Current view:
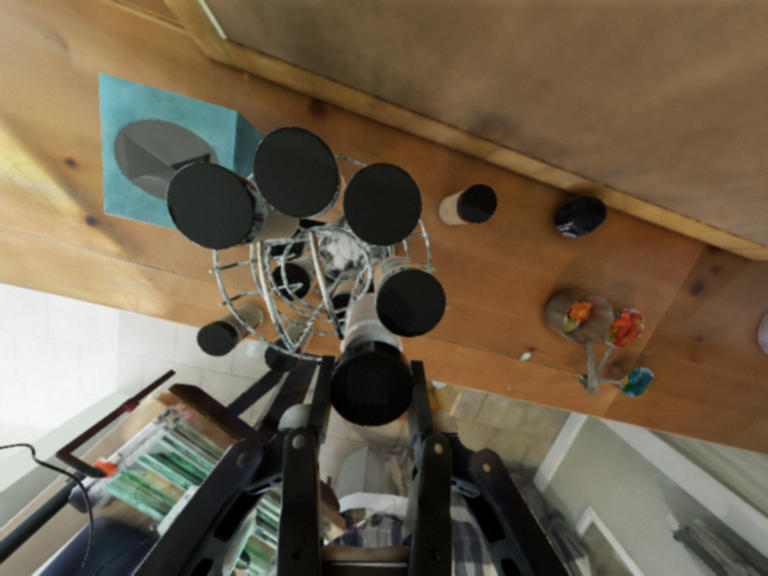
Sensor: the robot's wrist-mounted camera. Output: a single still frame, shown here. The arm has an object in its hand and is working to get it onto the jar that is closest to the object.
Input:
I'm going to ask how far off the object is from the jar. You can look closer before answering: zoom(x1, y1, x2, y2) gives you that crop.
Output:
zoom(300, 270, 450, 420)
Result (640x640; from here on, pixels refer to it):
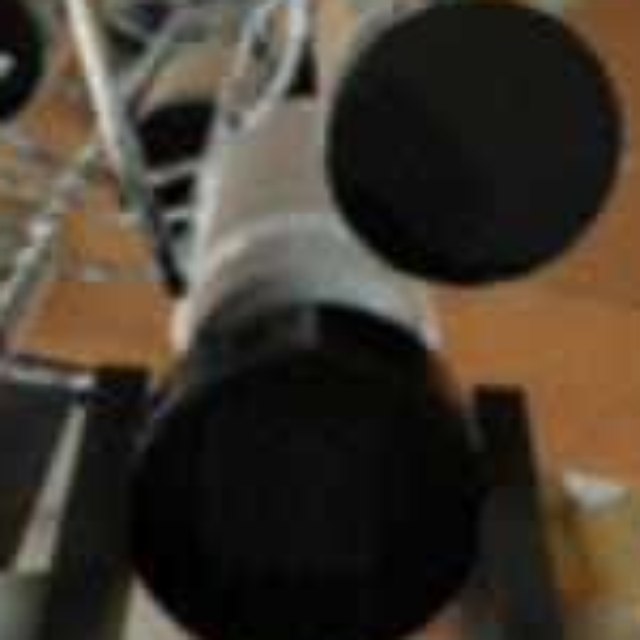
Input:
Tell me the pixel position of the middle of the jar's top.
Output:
(306, 381)
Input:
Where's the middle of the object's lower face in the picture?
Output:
(307, 455)
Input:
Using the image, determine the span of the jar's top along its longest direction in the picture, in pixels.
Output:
264
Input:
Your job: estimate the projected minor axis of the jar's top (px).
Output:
234
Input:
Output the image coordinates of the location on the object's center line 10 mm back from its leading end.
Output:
(307, 503)
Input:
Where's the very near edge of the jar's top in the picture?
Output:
(303, 259)
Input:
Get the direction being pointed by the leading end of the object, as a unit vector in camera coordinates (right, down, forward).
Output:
[-0.05, -0.22, 0.97]
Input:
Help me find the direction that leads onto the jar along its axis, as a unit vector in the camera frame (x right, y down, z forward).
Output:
[-0.06, -0.24, 0.97]
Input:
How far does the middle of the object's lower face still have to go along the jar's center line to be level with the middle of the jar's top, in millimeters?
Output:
21 mm
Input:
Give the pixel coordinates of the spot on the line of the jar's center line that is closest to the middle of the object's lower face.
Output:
(308, 466)
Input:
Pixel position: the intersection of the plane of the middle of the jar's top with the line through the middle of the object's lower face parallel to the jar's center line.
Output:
(305, 370)
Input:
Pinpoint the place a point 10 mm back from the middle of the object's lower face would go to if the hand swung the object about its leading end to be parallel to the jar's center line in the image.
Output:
(308, 505)
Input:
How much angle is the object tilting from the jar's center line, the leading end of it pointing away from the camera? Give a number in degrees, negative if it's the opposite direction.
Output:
1
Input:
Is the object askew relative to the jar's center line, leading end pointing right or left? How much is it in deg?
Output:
1° right
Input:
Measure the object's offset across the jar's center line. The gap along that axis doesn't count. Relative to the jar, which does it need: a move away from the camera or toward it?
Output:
away
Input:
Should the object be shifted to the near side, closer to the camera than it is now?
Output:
No
